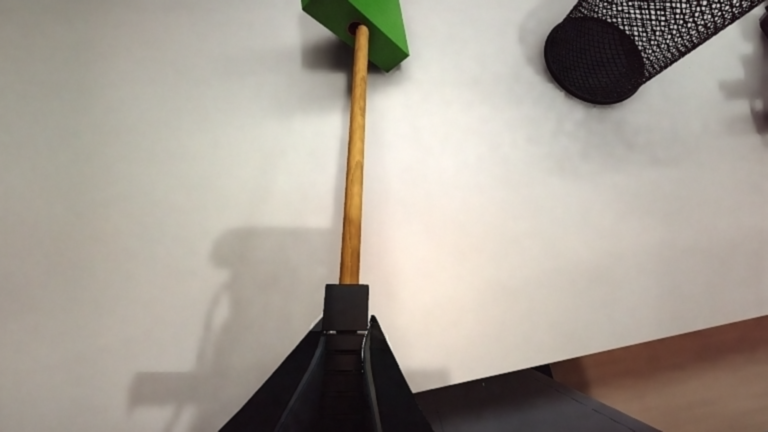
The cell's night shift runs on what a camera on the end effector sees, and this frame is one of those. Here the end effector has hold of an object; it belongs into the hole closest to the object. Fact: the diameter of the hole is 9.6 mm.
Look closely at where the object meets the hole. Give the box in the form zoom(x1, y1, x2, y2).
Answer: zoom(300, 0, 400, 100)
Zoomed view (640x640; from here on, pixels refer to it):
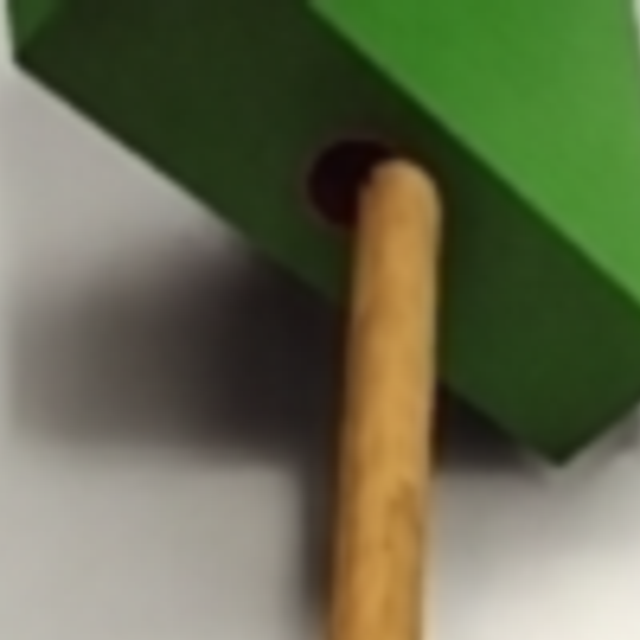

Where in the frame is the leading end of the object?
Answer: (398, 196)

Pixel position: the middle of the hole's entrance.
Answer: (357, 185)

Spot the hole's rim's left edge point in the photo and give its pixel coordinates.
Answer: (308, 192)

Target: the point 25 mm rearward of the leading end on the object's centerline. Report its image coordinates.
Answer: (389, 375)

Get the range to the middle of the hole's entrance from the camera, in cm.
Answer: 20.0 cm

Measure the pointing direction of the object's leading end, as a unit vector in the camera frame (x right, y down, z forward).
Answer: [0.00, -0.93, 0.37]

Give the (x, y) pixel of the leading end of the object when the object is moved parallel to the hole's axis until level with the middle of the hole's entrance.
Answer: (397, 184)

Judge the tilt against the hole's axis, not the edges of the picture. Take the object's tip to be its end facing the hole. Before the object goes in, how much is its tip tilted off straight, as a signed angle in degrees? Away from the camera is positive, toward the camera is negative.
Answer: +11°

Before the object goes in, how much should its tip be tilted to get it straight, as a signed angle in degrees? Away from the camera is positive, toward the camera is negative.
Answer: -11°

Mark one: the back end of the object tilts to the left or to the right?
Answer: left

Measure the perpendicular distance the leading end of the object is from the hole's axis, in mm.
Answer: 3.9
